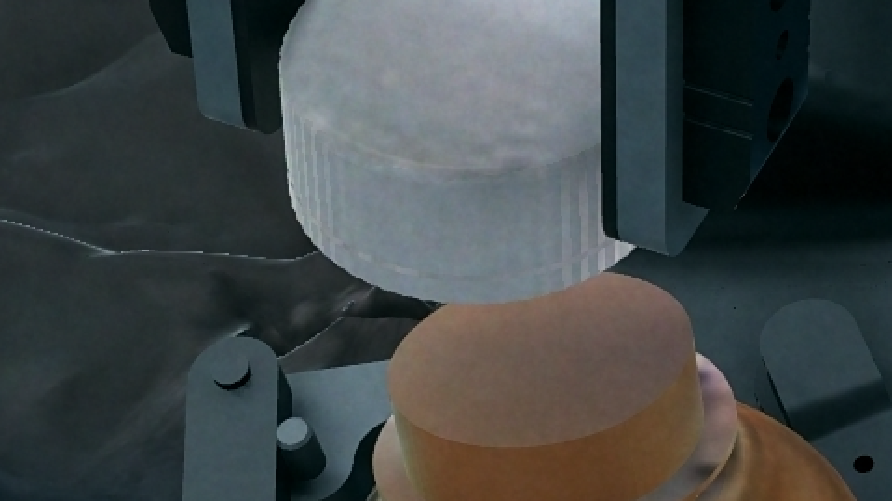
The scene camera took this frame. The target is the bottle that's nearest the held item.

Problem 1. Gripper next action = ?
Swing the held item's upper end 6° left and 11° farther from the camera, pivoting on its bottom. Shift the held item 2 mm right. Then guide it straight on.
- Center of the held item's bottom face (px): (480, 175)
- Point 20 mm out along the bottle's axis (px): (508, 194)
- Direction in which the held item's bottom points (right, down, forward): [0.07, 0.74, 0.67]
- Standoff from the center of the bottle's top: 23 mm
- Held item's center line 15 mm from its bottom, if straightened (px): (454, 48)
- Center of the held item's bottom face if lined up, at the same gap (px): (503, 168)
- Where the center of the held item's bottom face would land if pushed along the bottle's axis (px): (517, 361)
